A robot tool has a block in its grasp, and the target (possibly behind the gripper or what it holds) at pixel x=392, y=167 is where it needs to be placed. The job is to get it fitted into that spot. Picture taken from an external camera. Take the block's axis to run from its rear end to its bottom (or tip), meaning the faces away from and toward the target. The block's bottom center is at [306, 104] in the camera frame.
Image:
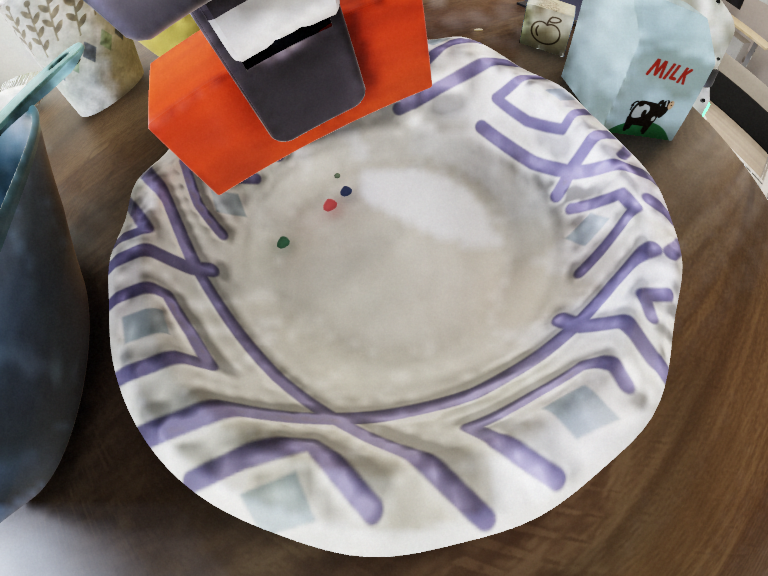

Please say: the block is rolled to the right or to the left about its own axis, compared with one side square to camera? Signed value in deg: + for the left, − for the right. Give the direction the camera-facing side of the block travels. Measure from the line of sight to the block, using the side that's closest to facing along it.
-1
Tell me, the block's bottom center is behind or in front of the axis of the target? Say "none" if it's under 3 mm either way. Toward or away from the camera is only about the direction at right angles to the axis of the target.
behind
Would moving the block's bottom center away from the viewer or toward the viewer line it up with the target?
toward
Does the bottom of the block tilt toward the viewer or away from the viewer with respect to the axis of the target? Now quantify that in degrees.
away, 8°
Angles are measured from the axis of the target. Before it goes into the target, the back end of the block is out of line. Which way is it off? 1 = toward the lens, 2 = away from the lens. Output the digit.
1
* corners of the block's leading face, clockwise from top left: [203, 128], [383, 36], [434, 87], [218, 197]
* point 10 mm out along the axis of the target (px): [391, 135]
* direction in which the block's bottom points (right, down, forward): [0.17, 0.29, 0.94]
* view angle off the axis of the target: 46°
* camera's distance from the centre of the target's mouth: 8.9 cm
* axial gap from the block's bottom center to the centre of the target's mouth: 8 mm
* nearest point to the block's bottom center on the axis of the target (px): [392, 141]
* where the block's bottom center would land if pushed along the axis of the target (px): [312, 128]
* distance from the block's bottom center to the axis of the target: 28 mm
